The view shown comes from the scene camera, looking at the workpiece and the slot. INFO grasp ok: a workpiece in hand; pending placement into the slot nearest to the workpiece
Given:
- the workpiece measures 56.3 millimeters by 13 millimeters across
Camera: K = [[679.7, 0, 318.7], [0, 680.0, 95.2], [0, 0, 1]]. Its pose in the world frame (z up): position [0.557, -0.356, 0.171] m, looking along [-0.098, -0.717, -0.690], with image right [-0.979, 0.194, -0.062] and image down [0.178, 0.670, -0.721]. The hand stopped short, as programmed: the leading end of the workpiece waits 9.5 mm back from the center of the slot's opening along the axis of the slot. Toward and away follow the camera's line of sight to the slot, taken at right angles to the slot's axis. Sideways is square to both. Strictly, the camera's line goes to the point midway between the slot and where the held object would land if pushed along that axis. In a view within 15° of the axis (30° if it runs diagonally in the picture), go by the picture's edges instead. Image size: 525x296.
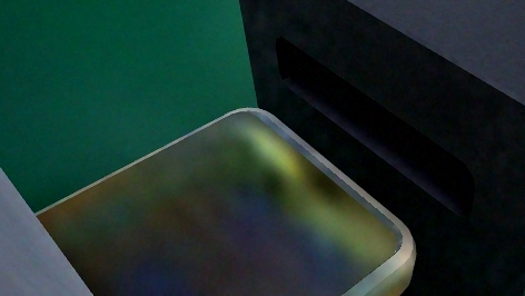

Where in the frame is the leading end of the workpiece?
(334, 179)

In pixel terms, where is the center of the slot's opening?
(363, 120)

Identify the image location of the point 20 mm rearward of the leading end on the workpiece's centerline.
(262, 225)

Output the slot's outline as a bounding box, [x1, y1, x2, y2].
[273, 31, 477, 224]

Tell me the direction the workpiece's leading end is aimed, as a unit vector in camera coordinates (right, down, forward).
[0.75, -0.41, 0.52]

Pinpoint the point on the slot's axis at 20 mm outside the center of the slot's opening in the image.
(292, 170)

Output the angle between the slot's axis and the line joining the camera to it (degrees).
61.6

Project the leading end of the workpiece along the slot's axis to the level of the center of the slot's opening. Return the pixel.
(365, 156)

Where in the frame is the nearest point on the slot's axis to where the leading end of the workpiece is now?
(330, 143)

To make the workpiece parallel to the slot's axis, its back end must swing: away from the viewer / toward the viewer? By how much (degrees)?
5.5° away

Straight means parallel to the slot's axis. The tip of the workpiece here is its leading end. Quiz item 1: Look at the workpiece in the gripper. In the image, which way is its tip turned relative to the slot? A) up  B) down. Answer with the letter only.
B

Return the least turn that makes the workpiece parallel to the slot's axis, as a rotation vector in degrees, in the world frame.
[-3, 6, 0]

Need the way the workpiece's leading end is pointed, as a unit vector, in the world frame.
[-0.86, -0.51, -0.11]

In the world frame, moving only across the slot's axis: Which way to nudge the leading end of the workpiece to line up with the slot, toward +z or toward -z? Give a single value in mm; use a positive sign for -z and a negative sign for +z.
-11.4

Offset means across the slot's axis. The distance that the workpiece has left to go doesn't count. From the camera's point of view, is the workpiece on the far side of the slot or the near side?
The far side

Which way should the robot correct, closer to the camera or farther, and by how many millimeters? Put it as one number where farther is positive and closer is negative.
-9.3 mm

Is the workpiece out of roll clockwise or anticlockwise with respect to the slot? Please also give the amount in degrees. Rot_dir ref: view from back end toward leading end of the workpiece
1.6° clockwise

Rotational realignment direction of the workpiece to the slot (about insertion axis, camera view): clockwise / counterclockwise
counterclockwise
